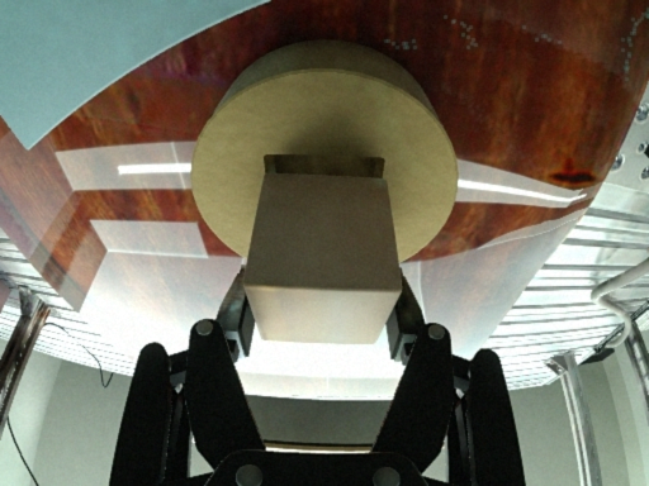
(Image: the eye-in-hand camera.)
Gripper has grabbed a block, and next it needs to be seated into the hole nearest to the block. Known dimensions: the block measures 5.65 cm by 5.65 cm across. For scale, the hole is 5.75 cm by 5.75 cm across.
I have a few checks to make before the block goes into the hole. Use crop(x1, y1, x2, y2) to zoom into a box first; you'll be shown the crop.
crop(210, 150, 450, 390)
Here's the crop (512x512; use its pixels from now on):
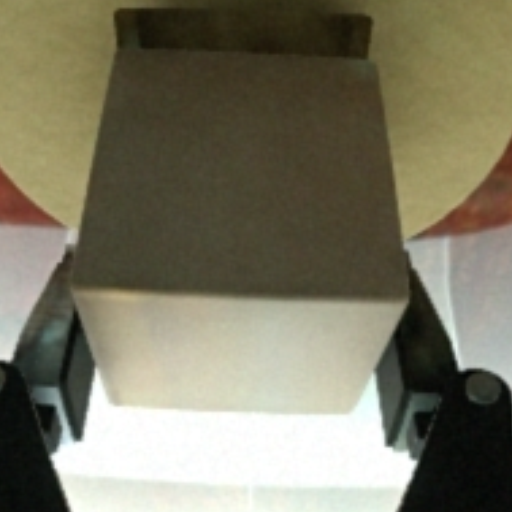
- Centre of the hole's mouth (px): (241, 108)
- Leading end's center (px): (241, 137)
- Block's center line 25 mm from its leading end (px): (238, 223)
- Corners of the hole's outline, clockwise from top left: (112, 8), (374, 15), (344, 190), (135, 184)
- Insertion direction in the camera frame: [0.03, -0.75, 0.66]
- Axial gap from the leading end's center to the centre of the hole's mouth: 7.0 mm
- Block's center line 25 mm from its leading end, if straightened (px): (237, 217)
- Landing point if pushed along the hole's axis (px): (242, 118)

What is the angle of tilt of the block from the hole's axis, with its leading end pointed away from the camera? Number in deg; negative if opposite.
-4.3

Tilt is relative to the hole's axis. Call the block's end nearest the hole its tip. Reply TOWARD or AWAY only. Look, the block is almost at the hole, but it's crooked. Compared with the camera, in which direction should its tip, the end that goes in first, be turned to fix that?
AWAY

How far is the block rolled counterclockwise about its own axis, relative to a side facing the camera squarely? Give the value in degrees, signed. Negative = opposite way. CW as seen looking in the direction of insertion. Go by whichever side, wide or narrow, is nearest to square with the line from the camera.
-1.3

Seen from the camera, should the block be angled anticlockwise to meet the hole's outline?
Yes

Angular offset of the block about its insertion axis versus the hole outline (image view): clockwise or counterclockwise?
clockwise

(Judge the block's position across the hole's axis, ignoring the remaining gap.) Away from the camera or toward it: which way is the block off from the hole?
away

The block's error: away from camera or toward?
Away from the camera.
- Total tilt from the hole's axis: 4.3°
